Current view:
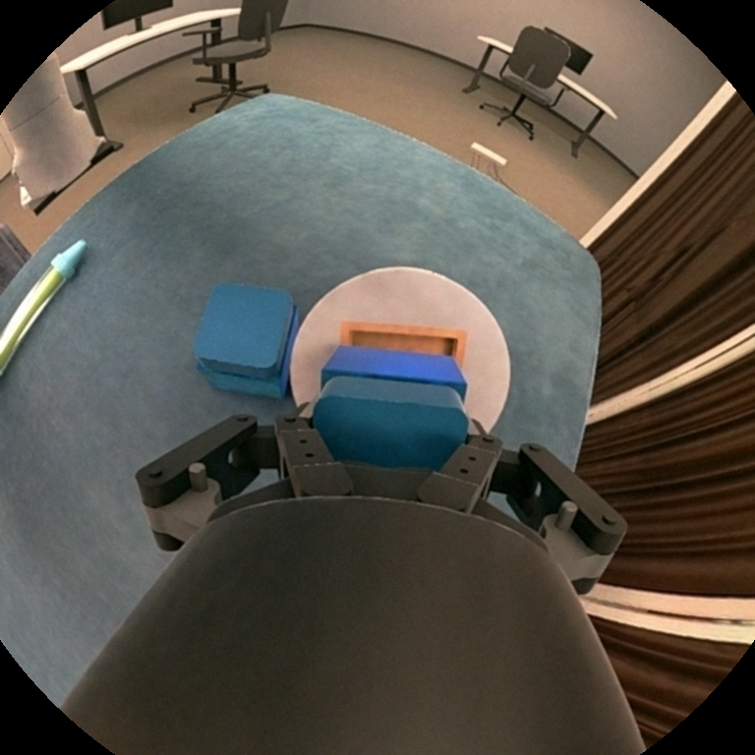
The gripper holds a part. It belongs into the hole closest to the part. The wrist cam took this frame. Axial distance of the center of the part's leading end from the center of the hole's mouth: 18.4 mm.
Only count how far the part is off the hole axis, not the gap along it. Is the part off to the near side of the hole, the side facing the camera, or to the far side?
far
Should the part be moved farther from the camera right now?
No
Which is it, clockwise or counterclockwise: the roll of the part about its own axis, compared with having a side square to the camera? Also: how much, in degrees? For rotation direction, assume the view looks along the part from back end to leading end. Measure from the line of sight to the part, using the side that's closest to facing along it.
1° clockwise
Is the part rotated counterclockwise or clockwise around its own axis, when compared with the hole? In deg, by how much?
1° clockwise
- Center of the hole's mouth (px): (399, 384)
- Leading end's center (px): (390, 404)
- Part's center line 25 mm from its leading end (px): (388, 426)
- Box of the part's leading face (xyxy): [334, 344, 454, 454]
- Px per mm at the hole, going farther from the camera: 1.5
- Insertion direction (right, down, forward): [0.08, -0.37, 0.93]
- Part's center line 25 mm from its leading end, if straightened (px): (388, 426)
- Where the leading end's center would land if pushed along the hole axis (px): (391, 390)
